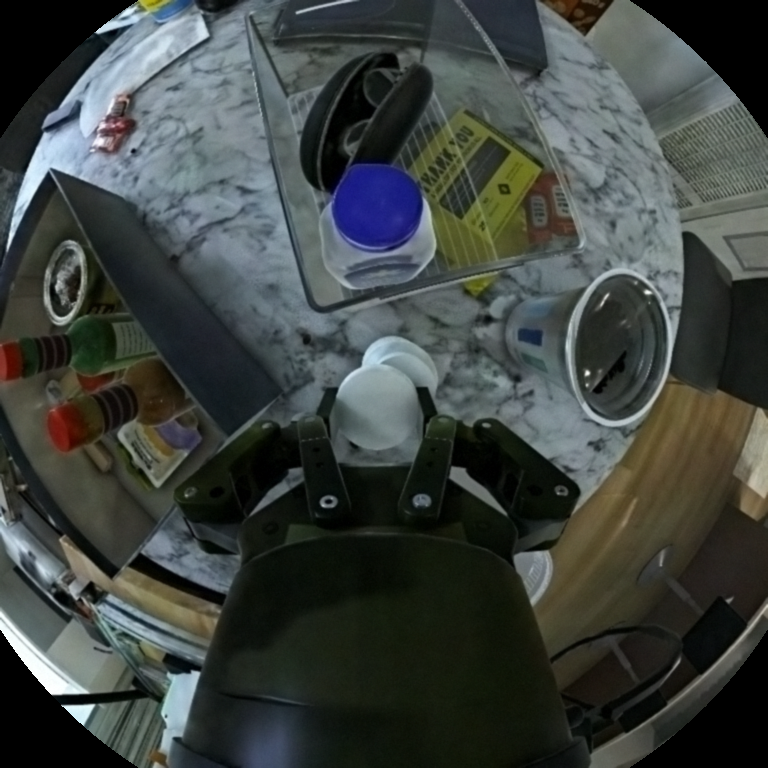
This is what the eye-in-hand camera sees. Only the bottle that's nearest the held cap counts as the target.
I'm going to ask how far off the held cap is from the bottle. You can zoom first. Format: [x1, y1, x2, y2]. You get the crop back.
[280, 300, 500, 520]
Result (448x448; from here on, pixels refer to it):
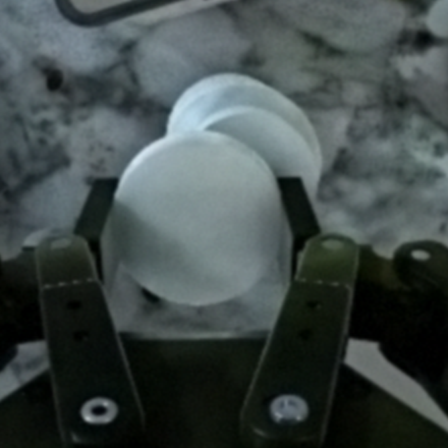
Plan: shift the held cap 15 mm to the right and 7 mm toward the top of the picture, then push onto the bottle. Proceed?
Not yet. Swing the held cap's tail end 3 deg toward the top of the picture, pivoting on its leading end. Then make that move, and slide it straight on.
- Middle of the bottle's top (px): x=248, y=183
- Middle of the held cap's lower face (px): x=197, y=212
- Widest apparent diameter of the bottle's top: 141 px
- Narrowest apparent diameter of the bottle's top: 135 px
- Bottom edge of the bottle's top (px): x=247, y=251
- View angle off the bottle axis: 14 deg
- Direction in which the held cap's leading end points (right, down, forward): [-0.03, -0.26, 0.97]
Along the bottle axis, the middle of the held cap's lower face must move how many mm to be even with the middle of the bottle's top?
Hard to tell from nearly end-on: roughly 0 to 13 mm. A side view would settle it.
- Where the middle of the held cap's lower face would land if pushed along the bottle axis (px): x=197, y=206
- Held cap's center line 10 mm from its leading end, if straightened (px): x=198, y=223
